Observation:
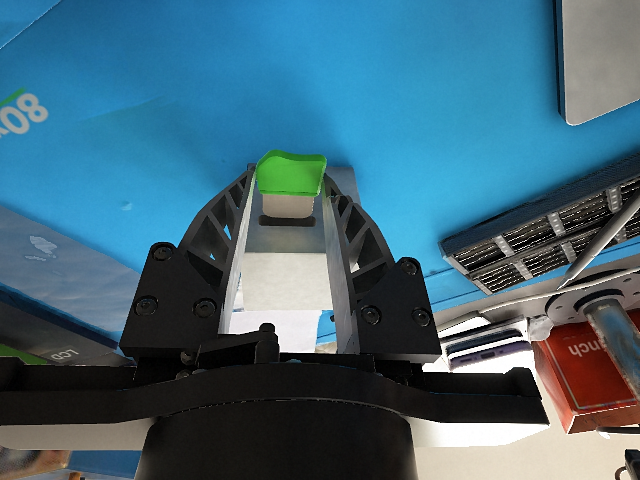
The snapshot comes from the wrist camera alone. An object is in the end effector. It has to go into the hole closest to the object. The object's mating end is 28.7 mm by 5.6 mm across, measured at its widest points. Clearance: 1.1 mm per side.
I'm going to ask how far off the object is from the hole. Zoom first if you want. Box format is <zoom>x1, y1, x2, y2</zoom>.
<zoom>180, 90, 370, 280</zoom>
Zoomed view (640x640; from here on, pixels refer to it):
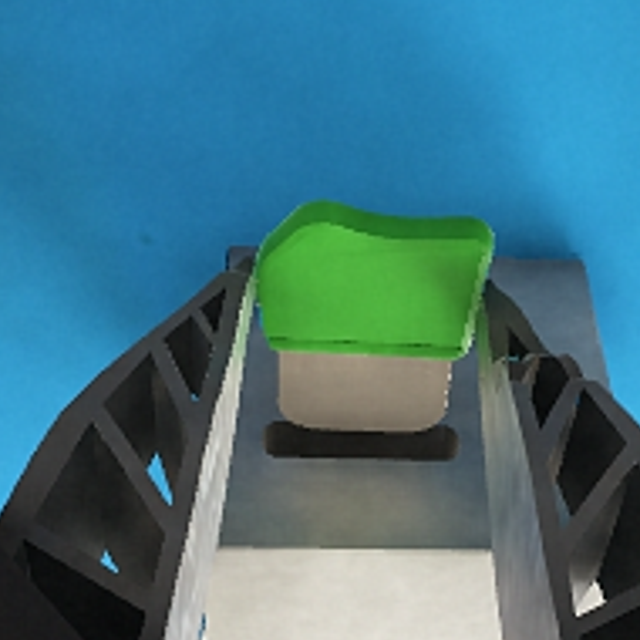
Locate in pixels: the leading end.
(361, 430)
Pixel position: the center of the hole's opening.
(361, 440)
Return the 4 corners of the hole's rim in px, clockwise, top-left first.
(262, 420), (458, 425), (461, 461), (260, 456)
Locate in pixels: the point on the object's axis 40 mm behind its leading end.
(372, 259)
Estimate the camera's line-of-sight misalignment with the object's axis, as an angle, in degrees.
33°
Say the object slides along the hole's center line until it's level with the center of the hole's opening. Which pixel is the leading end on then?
(359, 448)
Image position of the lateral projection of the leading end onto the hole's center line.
(362, 422)
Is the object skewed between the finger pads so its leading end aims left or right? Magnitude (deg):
Right, 2°
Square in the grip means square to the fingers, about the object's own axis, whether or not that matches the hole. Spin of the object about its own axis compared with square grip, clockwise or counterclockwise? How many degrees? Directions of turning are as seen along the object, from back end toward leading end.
0°
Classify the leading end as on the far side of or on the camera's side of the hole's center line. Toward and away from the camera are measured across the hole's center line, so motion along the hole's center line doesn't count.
Camera's side
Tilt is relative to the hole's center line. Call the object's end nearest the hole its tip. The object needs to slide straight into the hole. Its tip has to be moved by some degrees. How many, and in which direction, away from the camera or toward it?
13 degrees, toward the camera.
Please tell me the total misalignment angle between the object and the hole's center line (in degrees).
13°
